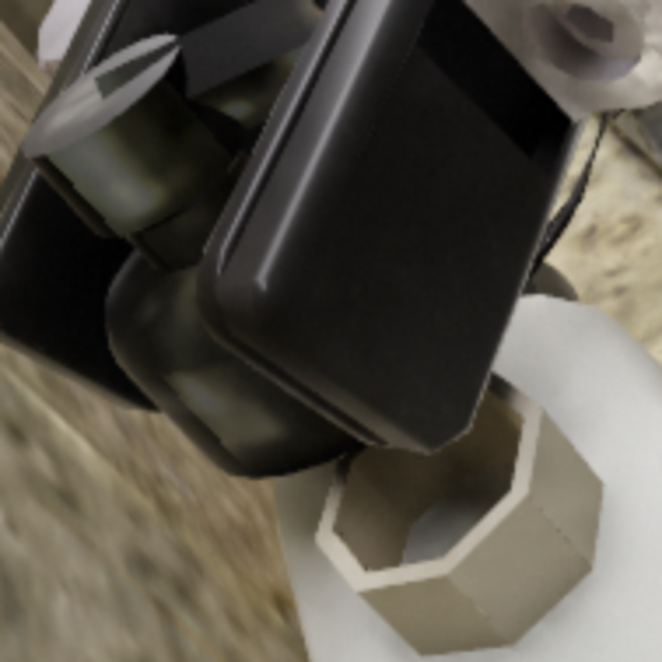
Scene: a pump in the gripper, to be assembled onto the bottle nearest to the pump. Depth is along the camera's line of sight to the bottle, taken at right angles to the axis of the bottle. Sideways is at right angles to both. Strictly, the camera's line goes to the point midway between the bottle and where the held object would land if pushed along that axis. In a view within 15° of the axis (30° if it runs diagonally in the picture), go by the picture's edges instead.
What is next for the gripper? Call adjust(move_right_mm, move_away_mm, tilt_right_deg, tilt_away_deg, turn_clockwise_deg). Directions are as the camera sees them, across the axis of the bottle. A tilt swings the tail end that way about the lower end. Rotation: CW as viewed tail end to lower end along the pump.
adjust(-0.1, -14.7, -1, 0, 0)
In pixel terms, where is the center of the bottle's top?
(426, 475)
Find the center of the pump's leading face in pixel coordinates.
(333, 370)
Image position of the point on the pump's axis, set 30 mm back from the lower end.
(101, 98)
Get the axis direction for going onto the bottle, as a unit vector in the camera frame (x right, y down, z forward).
[0.57, 0.69, 0.44]
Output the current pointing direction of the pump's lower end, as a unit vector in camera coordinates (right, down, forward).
[0.56, 0.71, 0.43]
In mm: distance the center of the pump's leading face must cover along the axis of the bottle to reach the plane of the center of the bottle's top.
3.0 mm
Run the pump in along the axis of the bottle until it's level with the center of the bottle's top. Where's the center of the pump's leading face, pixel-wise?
(354, 393)
